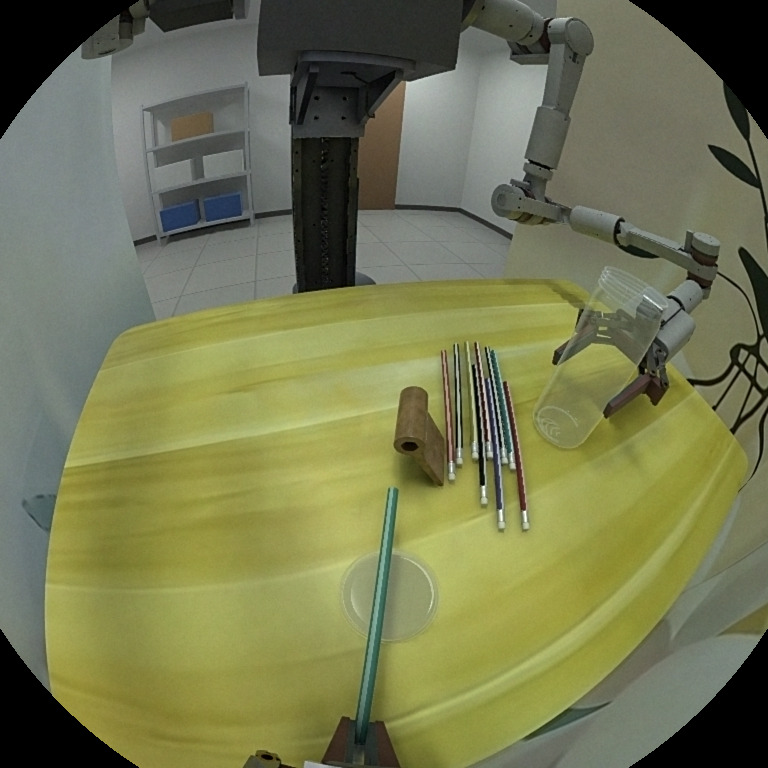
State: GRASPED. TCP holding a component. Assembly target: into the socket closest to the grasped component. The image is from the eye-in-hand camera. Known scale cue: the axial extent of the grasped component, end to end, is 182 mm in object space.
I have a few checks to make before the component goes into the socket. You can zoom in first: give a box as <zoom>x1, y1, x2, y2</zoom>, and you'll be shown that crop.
<zoom>360, 420, 500, 560</zoom>
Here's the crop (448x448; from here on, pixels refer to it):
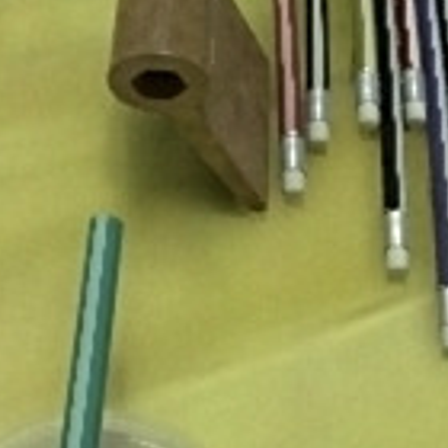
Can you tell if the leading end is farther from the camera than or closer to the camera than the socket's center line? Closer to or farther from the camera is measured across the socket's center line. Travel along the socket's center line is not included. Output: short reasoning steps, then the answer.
Leading end at (106, 223), socket at (158, 84)
Gap along the axis ≈ 31.9 mm
Pushed straight in, it lands at (122, 101)
Its miss has a component of 20.8 px farther from the camera
Scale that way ≈ 2.49 px/mm
Offset = 20.8 / 2.49 = 8.4 mm
Answer: farther
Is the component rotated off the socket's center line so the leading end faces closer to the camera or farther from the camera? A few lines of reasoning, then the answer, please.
If it were straight, the component would be seen about 63° from end-on
It's seen about 60° from end-on
Its tail end leans 63 - 60 = 3° closer to the camera, so its leading end points farther from the camera
Answer: farther
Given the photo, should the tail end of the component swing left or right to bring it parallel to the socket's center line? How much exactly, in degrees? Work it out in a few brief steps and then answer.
Leading end at (106, 223)
30 mm back along its center line: (91, 350)
If it were straight, that would be at (89, 352)
The difference has a component of 2.2 px right
At about 5.08 px/mm, that's 2.2 / 5.08 = 0.4 mm
Its tail end leans asin(0.4 / 30) = 1° that way, so its leading end points left
Answer: 1° left
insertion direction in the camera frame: [0.13, -0.68, 0.72]
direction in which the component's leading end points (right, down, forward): [0.11, -0.64, 0.76]
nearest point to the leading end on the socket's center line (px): (146, 208)
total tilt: 3°
